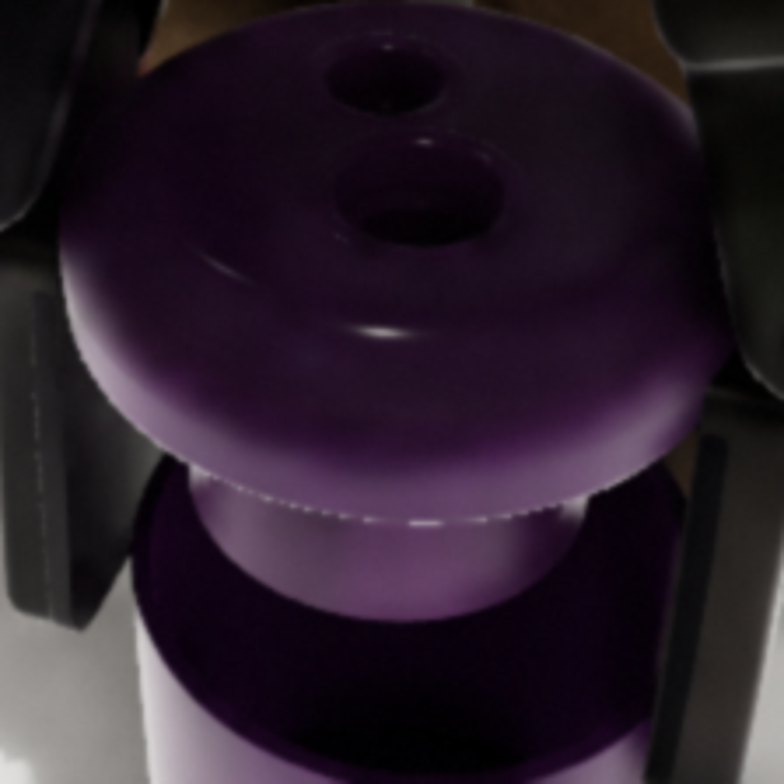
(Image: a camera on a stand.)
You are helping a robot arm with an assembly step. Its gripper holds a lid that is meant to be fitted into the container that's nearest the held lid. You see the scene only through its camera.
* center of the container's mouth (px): (413, 546)
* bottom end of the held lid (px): (385, 470)
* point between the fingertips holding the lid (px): (377, 643)
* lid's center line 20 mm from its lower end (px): (397, 260)
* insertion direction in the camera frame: [0.09, 0.77, 0.64]
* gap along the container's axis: 6 mm
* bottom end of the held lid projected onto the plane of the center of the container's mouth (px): (384, 526)
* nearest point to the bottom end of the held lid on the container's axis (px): (415, 490)
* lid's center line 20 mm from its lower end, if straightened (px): (389, 273)

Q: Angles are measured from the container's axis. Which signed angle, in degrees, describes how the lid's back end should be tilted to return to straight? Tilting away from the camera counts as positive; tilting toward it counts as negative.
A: -4°

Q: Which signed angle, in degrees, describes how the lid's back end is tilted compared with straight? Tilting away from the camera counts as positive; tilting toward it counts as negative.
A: +4°

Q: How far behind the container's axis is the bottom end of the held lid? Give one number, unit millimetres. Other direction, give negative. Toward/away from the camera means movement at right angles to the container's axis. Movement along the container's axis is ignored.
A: 2

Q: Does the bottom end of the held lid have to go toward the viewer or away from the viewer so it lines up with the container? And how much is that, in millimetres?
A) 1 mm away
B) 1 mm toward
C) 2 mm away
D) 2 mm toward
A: D

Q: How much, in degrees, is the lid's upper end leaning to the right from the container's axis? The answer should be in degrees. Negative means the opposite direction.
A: 1
